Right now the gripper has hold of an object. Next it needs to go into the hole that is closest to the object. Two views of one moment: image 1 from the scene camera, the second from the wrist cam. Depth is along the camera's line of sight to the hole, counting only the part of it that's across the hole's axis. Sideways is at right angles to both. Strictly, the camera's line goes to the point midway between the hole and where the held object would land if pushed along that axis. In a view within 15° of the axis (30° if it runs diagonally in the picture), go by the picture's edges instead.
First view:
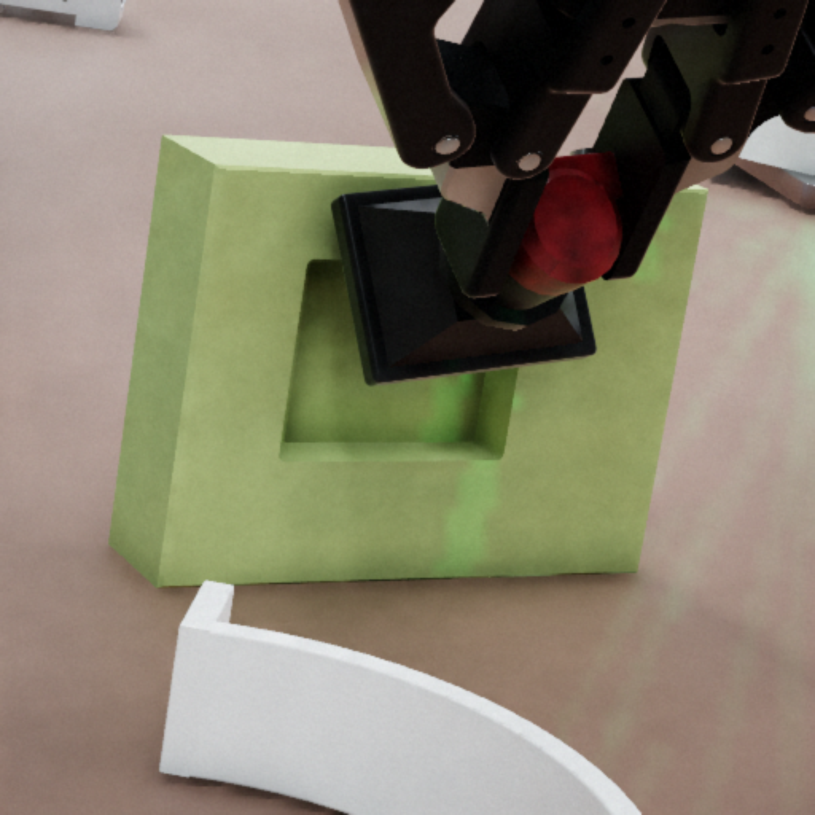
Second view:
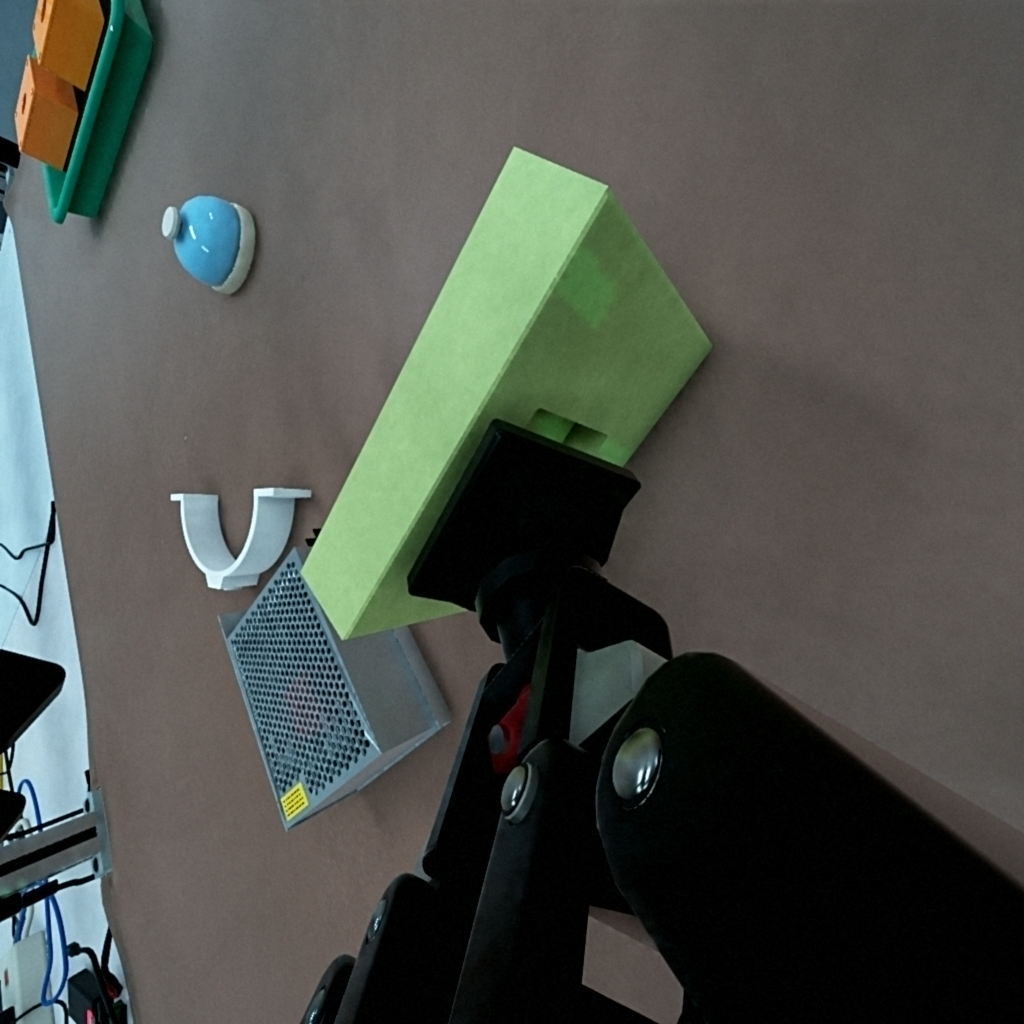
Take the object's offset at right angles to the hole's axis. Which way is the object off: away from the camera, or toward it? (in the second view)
toward
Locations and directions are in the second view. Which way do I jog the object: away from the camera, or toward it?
away
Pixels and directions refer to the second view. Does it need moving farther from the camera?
Yes.
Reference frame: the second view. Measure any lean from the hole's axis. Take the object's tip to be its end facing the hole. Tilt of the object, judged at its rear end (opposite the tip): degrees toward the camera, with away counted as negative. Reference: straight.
25°
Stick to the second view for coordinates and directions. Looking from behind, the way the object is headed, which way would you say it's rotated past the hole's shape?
Counterclockwise.
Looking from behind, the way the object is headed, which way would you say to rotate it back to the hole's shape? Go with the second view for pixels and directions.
Clockwise.
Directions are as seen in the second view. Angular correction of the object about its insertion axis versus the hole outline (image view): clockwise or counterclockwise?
clockwise
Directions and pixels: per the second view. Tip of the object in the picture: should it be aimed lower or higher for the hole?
lower
